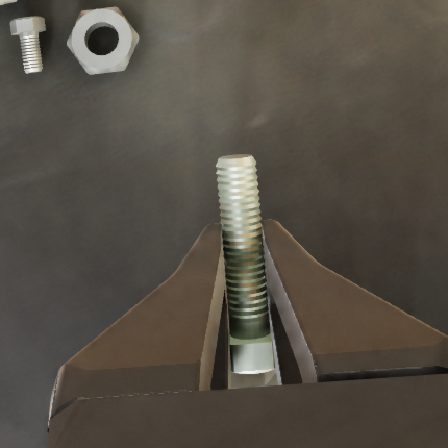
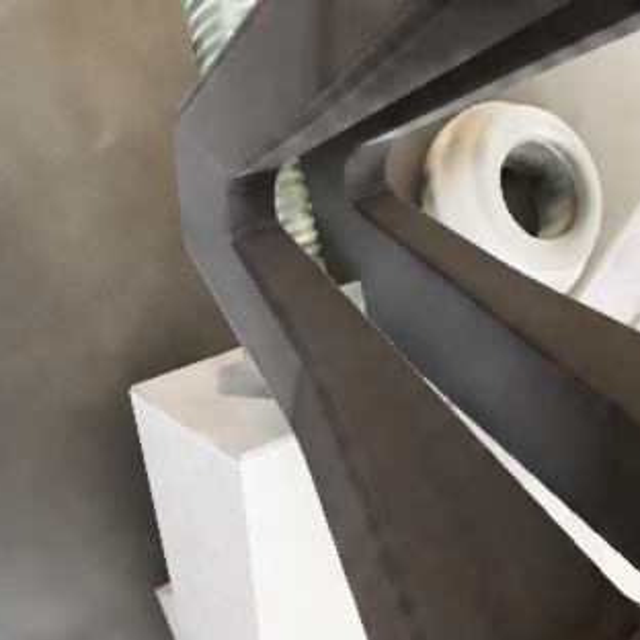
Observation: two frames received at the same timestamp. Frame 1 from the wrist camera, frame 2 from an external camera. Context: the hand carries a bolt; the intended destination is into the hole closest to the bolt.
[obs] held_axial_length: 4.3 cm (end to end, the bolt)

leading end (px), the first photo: (253, 362)
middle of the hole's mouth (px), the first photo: (243, 364)
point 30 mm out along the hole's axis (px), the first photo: (233, 238)
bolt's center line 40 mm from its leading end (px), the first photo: (236, 171)
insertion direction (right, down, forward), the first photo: [0.09, 0.93, 0.36]
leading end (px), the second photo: (304, 353)
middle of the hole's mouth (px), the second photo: (274, 373)
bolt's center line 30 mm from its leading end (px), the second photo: (241, 77)
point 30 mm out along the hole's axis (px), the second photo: (255, 90)
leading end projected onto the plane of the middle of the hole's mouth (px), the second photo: (305, 375)
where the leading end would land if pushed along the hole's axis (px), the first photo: (253, 374)

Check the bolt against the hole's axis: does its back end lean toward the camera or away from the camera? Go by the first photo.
away

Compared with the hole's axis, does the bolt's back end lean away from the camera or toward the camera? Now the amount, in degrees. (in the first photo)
away, 16.6°

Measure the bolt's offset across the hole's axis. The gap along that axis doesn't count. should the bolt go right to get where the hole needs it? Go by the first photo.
no

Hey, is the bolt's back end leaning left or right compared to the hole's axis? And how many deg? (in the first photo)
left, 0.5°

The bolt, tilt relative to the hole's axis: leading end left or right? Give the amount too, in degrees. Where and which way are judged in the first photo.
right, 0.5°

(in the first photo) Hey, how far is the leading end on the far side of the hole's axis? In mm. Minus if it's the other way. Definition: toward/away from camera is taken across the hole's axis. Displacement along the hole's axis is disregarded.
-3.6

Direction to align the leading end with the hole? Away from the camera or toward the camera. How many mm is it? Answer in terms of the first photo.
away, 3.6 mm
